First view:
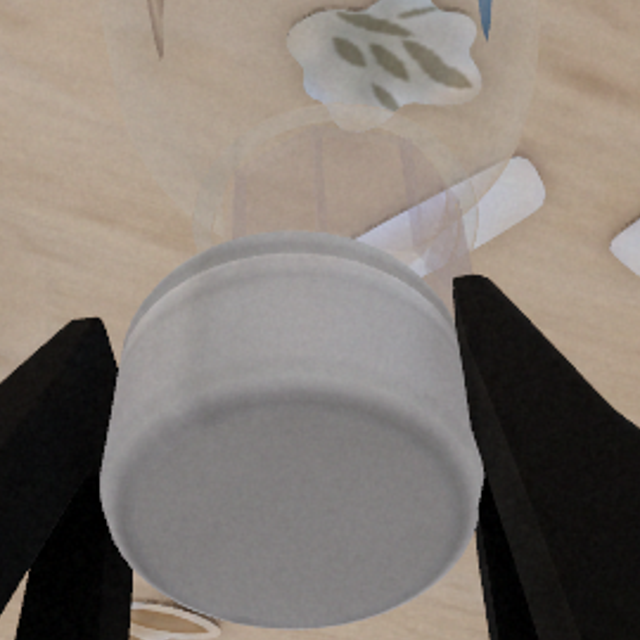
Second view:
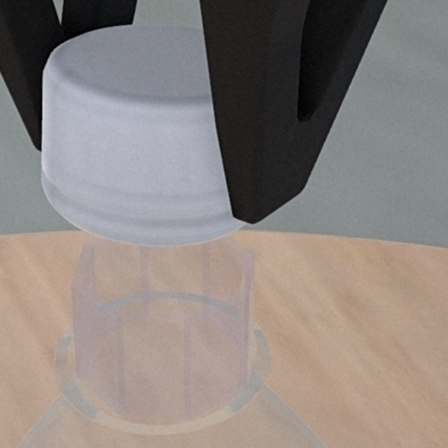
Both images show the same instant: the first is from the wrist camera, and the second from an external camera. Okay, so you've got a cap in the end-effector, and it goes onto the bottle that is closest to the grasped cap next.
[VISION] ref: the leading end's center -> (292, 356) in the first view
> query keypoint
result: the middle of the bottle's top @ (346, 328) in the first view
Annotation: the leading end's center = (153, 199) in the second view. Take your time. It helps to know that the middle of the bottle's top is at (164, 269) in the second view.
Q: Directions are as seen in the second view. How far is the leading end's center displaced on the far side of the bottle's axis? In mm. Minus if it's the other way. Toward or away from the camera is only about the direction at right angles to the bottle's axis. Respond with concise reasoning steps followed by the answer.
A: The second view: leading end at (153, 199), bottle at (164, 269)
The first view: leading end at (292, 356), bottle at (346, 328)
Let g be the gap along the axis, d the offset away from the second view's camera, and s the offset to the right in the second view
s ≈ -1.4 mm
In the second view it looks 10.1 mm out along the axis: 0.82 g + 0.57 d = 10.1
In the first view it looks 2.4 mm out along the axis: 0.72 g - 0.54 d - 0.44 s = 2.4
Solving: g = 7.6 mm, d = 6.8 mm
So: 6.8

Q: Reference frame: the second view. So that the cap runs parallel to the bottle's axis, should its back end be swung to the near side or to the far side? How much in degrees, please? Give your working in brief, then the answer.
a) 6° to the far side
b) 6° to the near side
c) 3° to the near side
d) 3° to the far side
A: If it were straight, the cap would be seen about 58° from end-on
It's seen about 64° from end-on
Its back end leans 64 - 58 = 6° to the far side, so its leading end points to the near side
So: b

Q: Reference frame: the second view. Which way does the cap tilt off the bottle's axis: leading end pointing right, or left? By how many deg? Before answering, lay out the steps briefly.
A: Leading end at (153, 199)
20 mm back along its center line: (161, 70)
If it were straight, that would be at (150, 76)
The difference has a component of 10.7 px right
At about 7.25 px/mm, that's 10.7 / 7.25 = 1.5 mm
Its back end leans asin(1.5 / 20) = 4° that way, so its leading end points left
So: 4° left

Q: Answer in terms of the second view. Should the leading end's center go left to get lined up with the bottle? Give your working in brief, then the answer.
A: Leading end at (153, 199), bottle at (164, 269)
Gap along the axis ≈ 7.6 mm
Pushed straight on, it lands at (154, 243)
Its miss has a component of 9.3 px left
Scale that way ≈ 6.88 px/mm
Offset = 9.3 / 6.88 = 1.4 mm
So: no

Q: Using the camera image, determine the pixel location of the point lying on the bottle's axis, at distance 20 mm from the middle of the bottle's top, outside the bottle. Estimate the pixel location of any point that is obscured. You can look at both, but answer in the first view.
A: (355, 485)

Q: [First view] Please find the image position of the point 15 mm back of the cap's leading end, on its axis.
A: (292, 468)

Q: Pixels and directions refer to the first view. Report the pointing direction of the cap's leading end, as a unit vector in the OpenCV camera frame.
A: [0.09, -0.64, 0.76]

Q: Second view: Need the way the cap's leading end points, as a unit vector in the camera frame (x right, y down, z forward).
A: [-0.06, 0.89, 0.45]

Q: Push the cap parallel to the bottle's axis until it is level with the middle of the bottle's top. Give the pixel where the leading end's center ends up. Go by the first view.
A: (291, 301)

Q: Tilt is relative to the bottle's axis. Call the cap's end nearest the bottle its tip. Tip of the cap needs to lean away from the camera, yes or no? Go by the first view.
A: No

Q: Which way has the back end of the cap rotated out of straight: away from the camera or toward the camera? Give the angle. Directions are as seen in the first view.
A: Toward the camera, 7°
